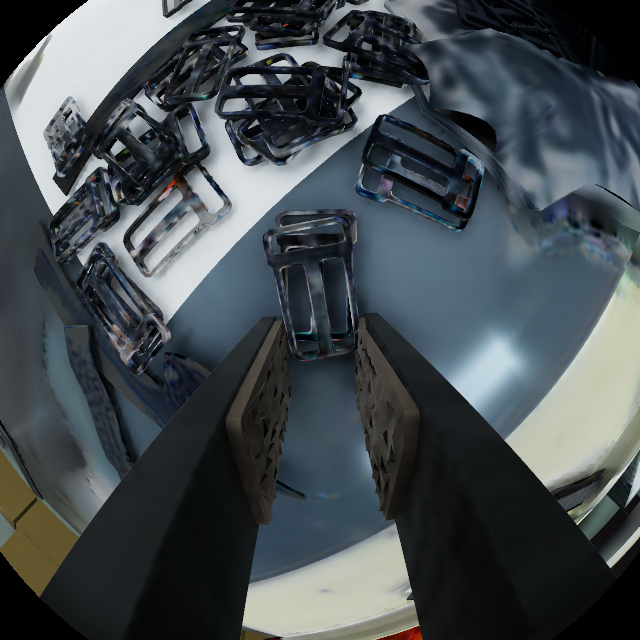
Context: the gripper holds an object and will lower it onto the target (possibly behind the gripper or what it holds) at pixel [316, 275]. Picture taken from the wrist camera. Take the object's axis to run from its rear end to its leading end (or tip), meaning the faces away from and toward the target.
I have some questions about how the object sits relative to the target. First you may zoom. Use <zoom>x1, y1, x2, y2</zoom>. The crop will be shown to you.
<zoom>210, 100, 470, 360</zoom>
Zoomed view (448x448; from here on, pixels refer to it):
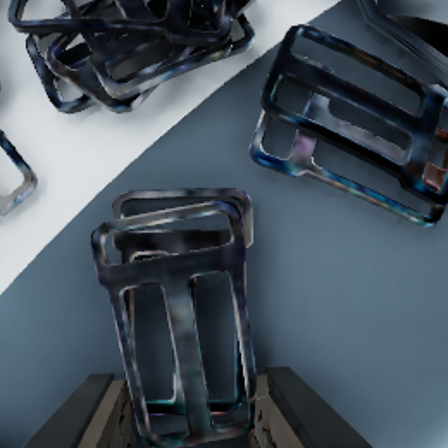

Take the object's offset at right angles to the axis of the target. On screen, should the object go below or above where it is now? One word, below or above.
above

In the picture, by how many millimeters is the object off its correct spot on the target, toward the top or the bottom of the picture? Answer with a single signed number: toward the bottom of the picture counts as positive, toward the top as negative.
+4.0 mm

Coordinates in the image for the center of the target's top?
[184, 302]

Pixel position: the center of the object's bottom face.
[184, 329]

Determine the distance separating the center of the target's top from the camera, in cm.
7.2 cm

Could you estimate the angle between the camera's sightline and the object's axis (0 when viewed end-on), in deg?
10.2 degrees

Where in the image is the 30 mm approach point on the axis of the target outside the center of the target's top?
[186, 312]

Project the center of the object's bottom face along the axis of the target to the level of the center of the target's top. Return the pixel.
[184, 328]

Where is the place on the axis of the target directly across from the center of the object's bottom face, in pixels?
[184, 302]

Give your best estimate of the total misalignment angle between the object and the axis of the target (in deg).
5.2 degrees
